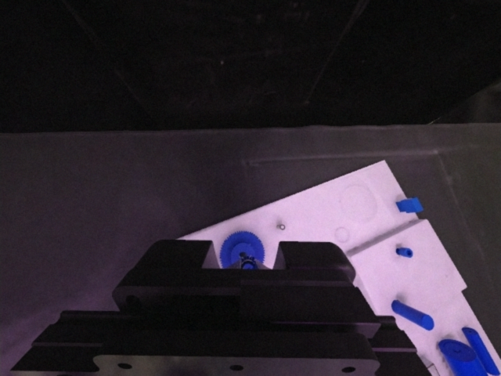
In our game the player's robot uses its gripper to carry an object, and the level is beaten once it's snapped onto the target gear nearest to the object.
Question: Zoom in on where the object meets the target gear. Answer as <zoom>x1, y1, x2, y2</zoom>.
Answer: <zoom>180, 220, 280, 320</zoom>
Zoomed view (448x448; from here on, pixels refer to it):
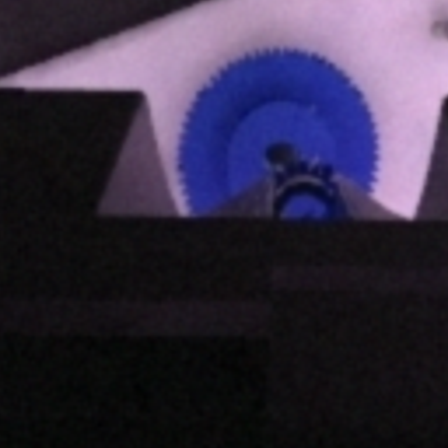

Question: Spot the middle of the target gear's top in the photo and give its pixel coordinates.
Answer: (281,159)

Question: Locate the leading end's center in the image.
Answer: (303,205)

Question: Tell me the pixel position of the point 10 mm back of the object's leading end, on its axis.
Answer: (304,212)

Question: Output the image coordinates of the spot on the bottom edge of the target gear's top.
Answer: (281,223)

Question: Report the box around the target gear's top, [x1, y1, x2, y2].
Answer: [224, 99, 338, 222]

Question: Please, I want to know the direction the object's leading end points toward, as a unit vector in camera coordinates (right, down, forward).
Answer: [-0.03, 0.31, 0.95]

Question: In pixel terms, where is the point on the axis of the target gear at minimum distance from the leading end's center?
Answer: (290,187)

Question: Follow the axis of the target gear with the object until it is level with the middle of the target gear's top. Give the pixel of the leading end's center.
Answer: (293,173)

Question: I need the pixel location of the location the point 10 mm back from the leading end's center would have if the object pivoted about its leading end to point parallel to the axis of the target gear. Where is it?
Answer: (307,216)

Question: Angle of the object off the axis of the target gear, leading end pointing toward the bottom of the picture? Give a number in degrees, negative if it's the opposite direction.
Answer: 4

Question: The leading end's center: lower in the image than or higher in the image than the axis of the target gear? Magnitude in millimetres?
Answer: 4 mm lower

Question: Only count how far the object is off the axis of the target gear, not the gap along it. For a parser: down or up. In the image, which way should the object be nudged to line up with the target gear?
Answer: up
